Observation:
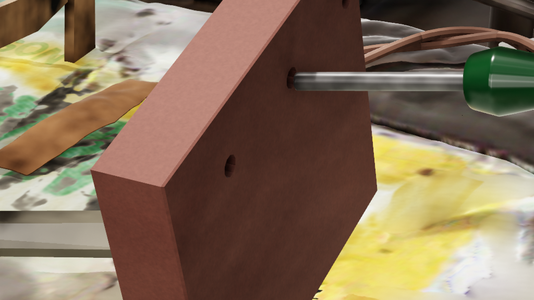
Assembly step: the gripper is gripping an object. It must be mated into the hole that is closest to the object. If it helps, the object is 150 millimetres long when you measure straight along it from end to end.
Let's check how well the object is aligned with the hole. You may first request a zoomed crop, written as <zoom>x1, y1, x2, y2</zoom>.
<zoom>240, 10, 380, 150</zoom>
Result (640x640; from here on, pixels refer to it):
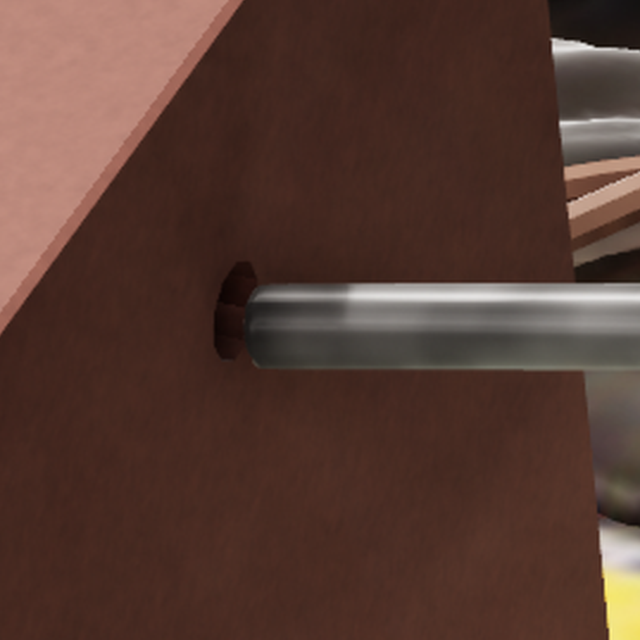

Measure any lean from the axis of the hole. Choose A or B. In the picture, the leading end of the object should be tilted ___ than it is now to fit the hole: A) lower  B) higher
B

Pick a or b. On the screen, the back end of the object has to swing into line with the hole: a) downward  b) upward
a
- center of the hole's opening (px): [235, 311]
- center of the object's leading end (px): [256, 326]
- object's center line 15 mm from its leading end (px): [492, 326]
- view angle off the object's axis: 66°
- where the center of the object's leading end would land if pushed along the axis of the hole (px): [237, 322]
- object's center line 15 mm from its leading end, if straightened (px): [489, 375]
